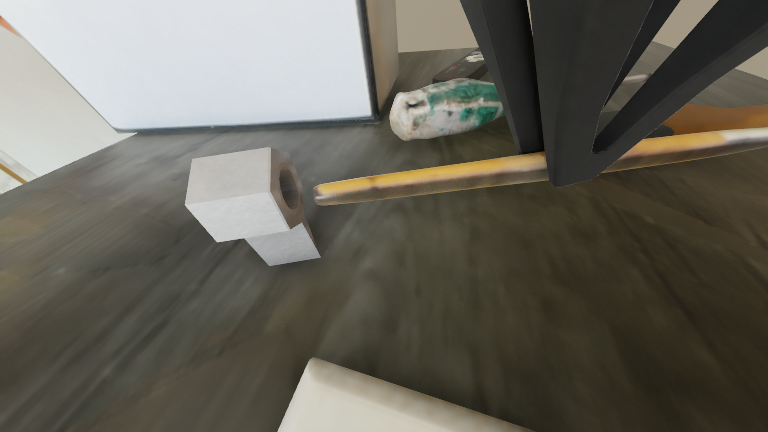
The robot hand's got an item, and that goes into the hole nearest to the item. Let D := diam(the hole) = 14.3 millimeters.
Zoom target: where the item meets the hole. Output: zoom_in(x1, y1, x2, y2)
zoom_in(270, 110, 420, 260)
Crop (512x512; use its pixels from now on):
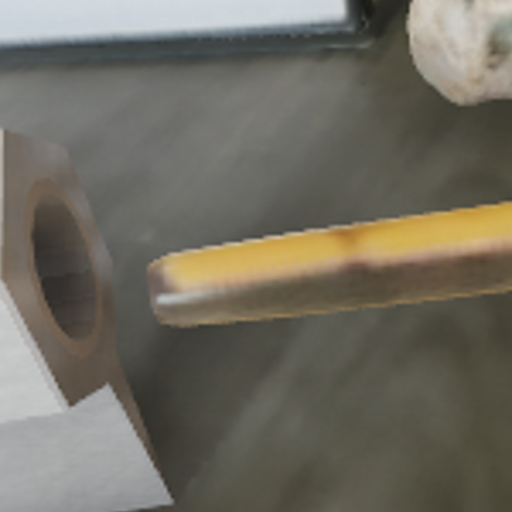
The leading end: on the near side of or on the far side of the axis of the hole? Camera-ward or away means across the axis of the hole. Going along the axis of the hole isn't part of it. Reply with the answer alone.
far side
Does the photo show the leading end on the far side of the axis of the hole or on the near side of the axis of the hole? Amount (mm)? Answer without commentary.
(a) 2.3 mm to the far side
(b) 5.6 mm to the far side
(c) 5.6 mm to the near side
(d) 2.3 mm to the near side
b
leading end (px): (156, 292)
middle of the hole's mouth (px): (67, 269)
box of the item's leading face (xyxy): [146, 257, 166, 327]
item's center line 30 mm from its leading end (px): (438, 256)
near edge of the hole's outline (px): (36, 272)
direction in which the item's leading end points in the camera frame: [-0.99, 0.13, -0.05]
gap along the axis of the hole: 6.5 mm
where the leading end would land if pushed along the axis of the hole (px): (94, 302)
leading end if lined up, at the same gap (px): (134, 258)
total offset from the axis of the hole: 6.7 mm
